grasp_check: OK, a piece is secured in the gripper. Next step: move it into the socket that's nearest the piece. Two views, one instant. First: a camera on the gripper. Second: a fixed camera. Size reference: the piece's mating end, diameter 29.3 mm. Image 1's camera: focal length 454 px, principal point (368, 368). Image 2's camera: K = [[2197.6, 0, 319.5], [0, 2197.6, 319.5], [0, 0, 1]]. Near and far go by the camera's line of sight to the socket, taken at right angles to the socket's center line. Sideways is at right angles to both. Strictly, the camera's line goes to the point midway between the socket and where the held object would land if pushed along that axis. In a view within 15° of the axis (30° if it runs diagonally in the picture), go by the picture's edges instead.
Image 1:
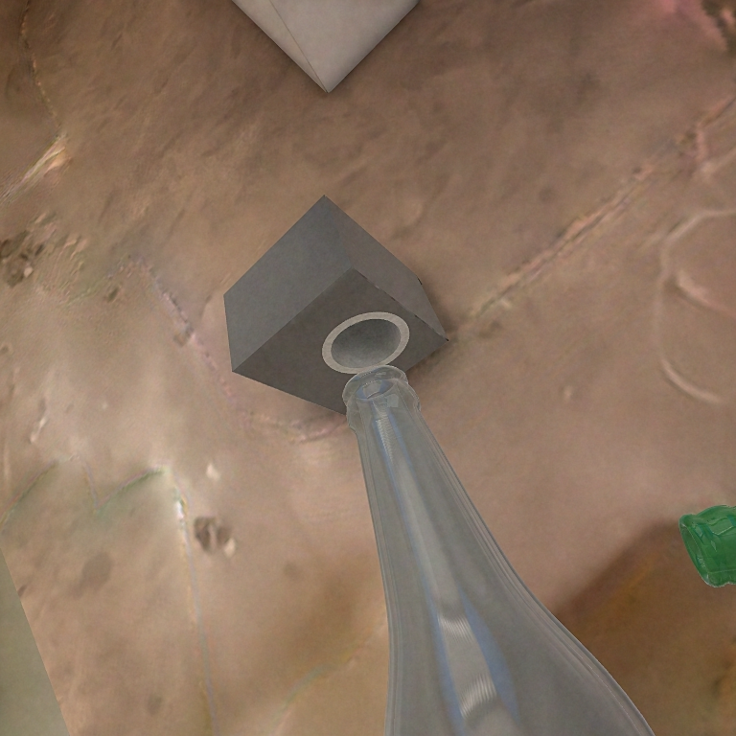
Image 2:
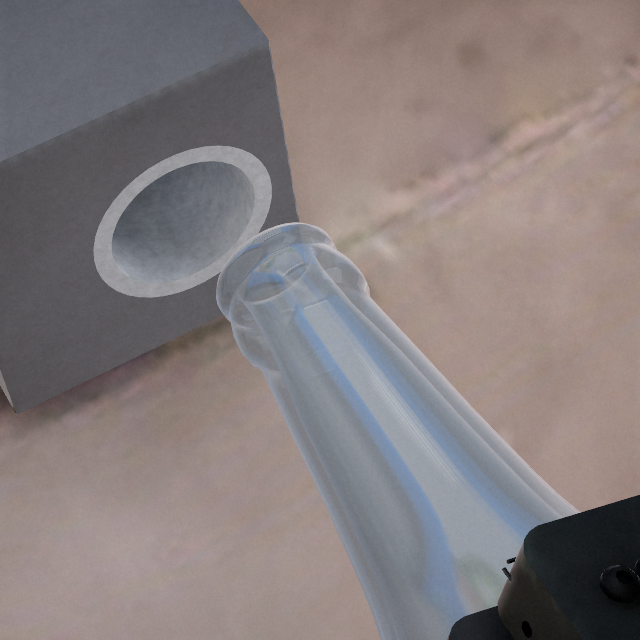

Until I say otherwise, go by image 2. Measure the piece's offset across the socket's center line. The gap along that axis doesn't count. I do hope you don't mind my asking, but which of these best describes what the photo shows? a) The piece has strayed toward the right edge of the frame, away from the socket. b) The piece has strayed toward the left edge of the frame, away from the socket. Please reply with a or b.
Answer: a
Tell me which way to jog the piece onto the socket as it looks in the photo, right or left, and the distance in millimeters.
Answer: Left, 10.0 millimeters
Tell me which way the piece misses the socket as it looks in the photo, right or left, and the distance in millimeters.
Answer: Right, 10.0 millimeters
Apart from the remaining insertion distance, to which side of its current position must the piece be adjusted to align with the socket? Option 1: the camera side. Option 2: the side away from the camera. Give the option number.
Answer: 2
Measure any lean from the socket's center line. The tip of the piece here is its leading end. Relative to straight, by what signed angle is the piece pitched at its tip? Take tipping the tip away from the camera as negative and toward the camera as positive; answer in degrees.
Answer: +3°
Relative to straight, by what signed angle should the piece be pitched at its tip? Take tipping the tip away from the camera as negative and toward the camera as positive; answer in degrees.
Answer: -3°
